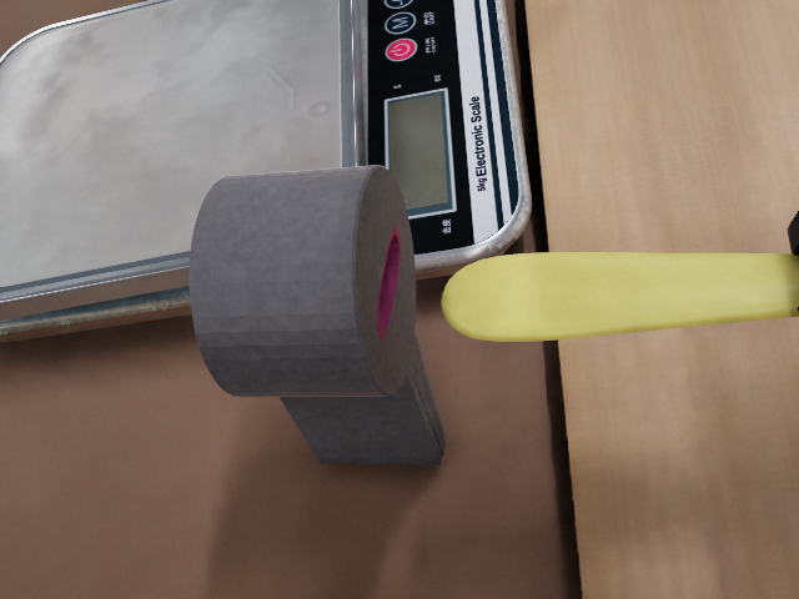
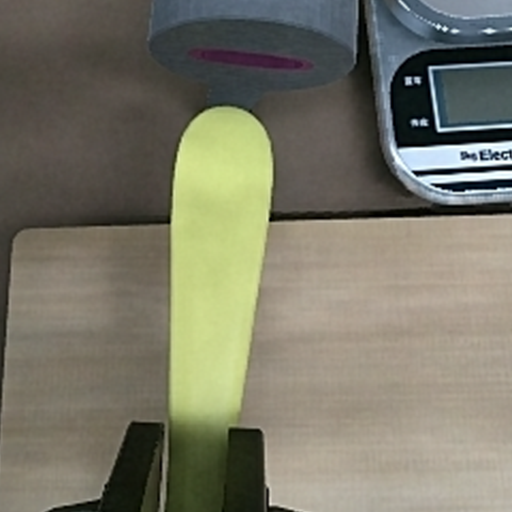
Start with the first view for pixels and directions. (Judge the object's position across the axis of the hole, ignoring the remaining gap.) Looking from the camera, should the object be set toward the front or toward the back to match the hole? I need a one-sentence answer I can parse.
It should be set toward the back.
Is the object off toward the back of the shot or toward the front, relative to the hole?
Toward the front
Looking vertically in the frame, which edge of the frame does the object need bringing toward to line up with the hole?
The top edge
